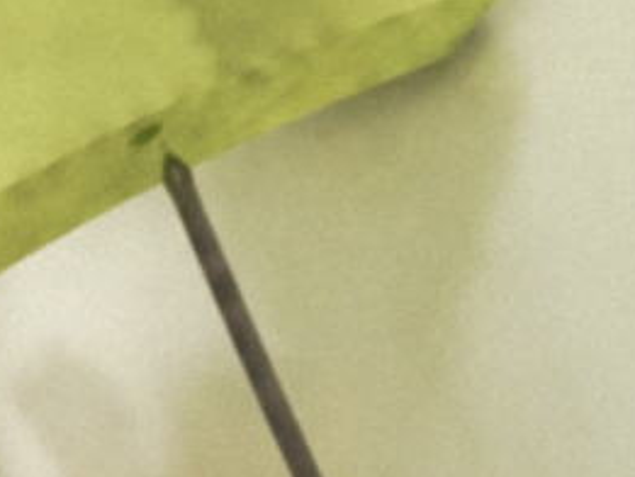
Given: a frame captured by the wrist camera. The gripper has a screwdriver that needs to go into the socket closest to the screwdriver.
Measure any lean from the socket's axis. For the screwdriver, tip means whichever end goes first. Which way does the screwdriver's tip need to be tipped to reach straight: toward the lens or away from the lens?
Toward the lens, by 8°.

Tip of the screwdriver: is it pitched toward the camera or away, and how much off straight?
Away, 8°
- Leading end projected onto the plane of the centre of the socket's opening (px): [155, 129]
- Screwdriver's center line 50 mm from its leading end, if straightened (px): [357, 423]
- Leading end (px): [161, 137]
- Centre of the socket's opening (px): [145, 135]
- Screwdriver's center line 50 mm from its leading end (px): [296, 453]

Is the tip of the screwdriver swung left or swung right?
It's swung right.

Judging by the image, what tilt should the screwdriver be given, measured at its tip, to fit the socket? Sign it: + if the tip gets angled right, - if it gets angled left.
-10°
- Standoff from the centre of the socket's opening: 1.7 mm
